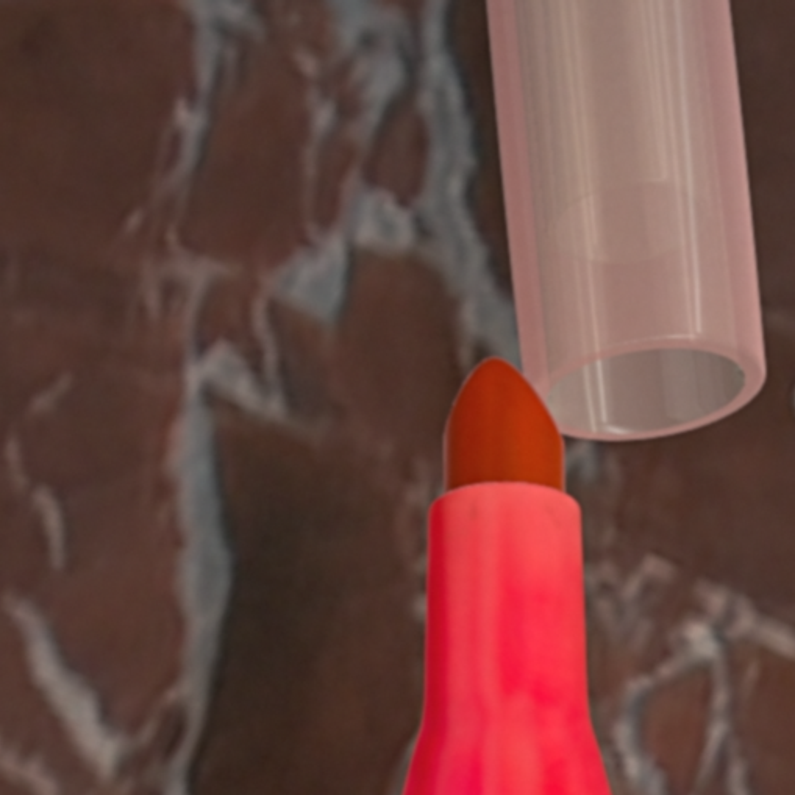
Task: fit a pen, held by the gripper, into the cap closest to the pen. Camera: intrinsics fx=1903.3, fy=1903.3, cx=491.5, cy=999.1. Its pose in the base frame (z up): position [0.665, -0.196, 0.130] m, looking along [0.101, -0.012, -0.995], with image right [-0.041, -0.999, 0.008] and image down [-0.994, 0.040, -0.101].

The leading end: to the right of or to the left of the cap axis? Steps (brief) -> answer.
Leading end at (503, 376), cap at (645, 393)
Gap along the axis ≈ 5.4 mm
Pushed straight in, it lands at (493, 275)
Its miss has a component of 138.5 px left
Scale that way ≈ 18.12 px/mm
Offset = 138.5 / 18.12 = 7.6 mm
So: left

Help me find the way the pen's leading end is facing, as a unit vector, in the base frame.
[1.00, -0.03, -0.01]

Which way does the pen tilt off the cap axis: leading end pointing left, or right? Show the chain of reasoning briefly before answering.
Leading end at (503, 376)
20 mm back along its center line: (506, 762)
If it were straight, that would be at (539, 761)
The difference has a component of 32.8 px left
At about 20.1 px/mm, that's 32.8 / 20.1 = 1.6 mm
Its rear end leans asin(1.6 / 20) = 5° that way, so its leading end points right
So: right

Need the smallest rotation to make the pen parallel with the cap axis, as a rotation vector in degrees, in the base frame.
[0, 0, 5]

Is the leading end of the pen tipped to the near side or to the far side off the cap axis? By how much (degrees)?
1° to the far side

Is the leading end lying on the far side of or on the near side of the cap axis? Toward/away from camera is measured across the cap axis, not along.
near side

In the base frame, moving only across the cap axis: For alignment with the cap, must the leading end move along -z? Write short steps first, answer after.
Move right ≈ 7.6 mm, along [0.05, -0.99, 0.09]
Move to the far side ≈ 17.0 mm, along [0.00, -0.09, -1.00]
z: 7.6 × 0.09 + 17.0 × -1.0 = -16.3 mm
So: yes

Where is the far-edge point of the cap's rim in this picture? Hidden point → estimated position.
(645, 430)

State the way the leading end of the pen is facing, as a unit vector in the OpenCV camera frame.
[-0.01, -0.99, 0.11]

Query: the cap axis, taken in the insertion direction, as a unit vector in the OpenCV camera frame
[-0.09, -0.99, 0.10]
